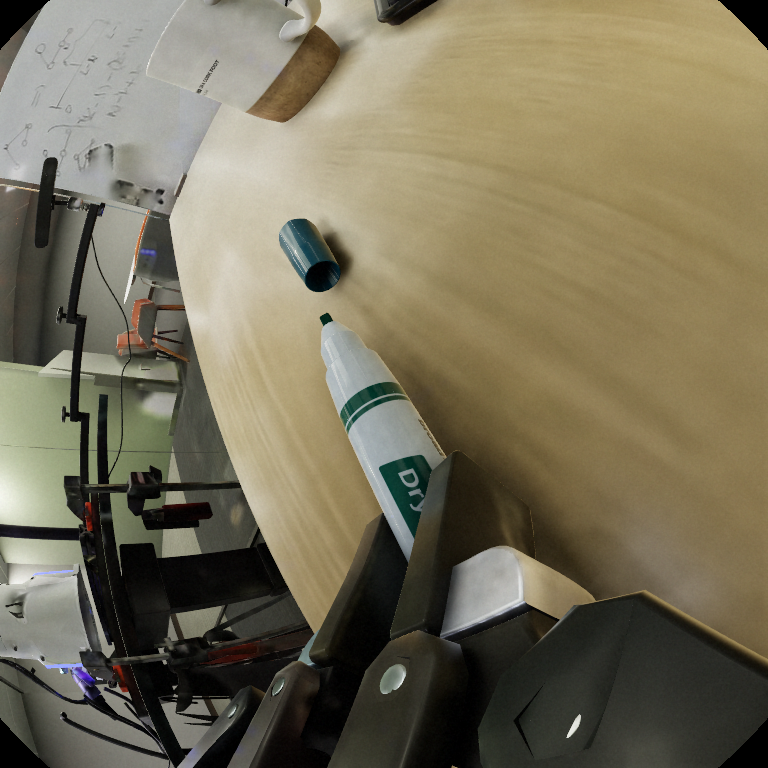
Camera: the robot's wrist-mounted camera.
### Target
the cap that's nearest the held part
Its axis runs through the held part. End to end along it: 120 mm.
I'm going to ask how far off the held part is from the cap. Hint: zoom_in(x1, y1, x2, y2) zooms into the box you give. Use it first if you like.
zoom_in(210, 240, 370, 400)
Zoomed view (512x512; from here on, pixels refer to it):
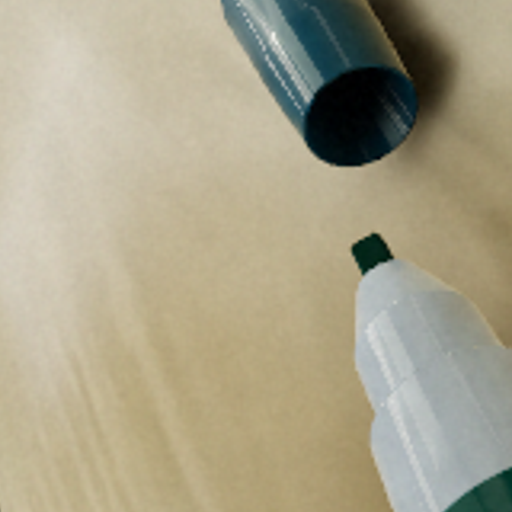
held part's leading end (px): (367, 243)
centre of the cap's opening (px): (361, 117)
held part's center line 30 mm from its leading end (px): (486, 467)
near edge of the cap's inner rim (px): (339, 76)
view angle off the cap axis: 37.6 deg
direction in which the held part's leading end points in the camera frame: [-0.43, -0.72, 0.54]
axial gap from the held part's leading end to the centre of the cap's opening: 21 mm
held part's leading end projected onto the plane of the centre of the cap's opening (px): (306, 129)
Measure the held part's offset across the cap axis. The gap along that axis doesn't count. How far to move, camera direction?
2 mm away from the camera.
